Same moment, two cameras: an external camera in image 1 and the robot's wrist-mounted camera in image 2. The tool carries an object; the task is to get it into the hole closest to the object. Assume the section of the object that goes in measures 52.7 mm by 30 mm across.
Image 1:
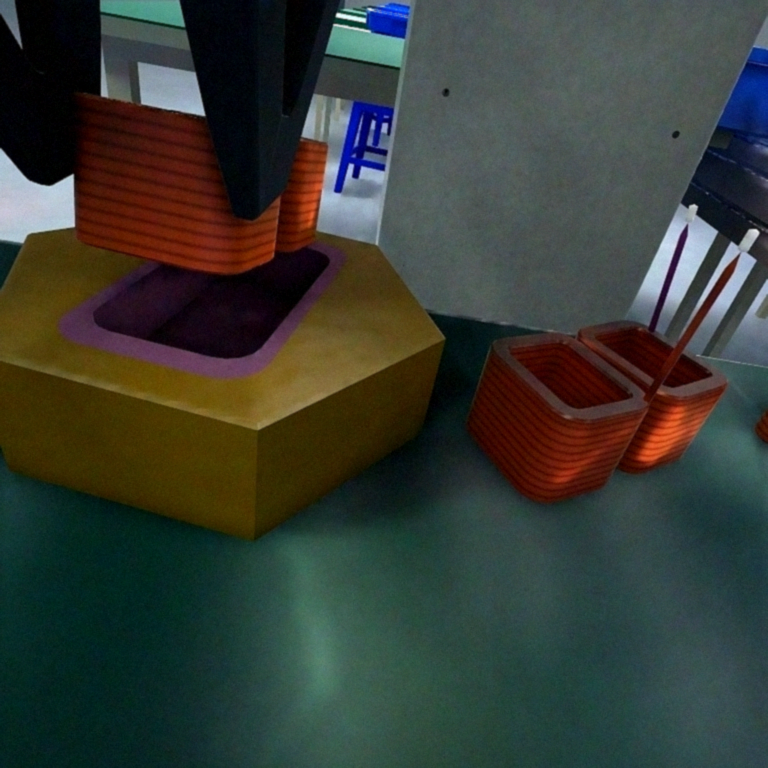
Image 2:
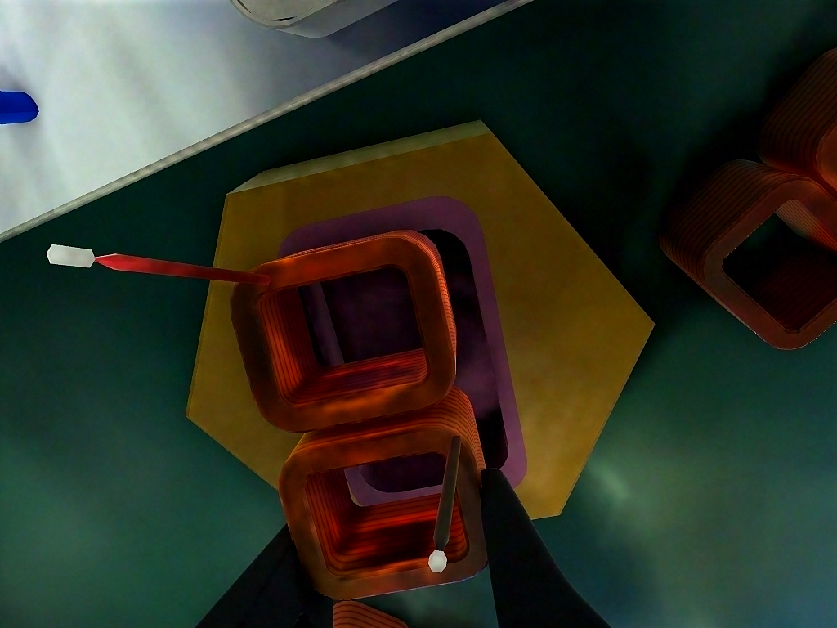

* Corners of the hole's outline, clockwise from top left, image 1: (74, 321), (218, 226), (336, 255), (246, 366)
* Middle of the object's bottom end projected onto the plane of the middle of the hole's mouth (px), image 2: (386, 365)
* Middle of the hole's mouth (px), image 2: (410, 373)
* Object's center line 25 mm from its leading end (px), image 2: (360, 438)
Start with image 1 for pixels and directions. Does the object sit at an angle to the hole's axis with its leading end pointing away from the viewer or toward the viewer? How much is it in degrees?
11 degrees toward
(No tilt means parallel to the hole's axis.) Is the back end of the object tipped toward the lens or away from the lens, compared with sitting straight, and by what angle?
Away from the lens, 11°
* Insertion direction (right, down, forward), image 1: [-0.16, 0.80, 0.57]
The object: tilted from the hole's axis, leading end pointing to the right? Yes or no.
No
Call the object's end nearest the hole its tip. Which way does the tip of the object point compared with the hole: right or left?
Left
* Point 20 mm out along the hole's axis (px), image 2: (406, 431)
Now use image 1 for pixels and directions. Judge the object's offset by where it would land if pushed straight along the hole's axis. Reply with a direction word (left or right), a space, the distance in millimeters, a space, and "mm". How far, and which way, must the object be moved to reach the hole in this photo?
right 2.6 mm
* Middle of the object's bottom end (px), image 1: (215, 240)
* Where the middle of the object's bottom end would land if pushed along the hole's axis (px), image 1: (216, 273)
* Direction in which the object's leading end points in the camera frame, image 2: [0.07, -0.18, 0.98]
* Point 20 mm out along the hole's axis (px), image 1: (228, 185)
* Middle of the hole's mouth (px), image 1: (229, 282)
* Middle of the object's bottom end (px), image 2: (383, 384)
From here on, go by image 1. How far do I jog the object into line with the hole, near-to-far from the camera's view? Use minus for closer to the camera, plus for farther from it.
-4.1 mm
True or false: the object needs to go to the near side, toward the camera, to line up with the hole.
True
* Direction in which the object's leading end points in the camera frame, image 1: [-0.19, 0.90, 0.39]
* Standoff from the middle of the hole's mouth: 7.4 mm
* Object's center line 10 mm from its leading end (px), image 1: (219, 190)
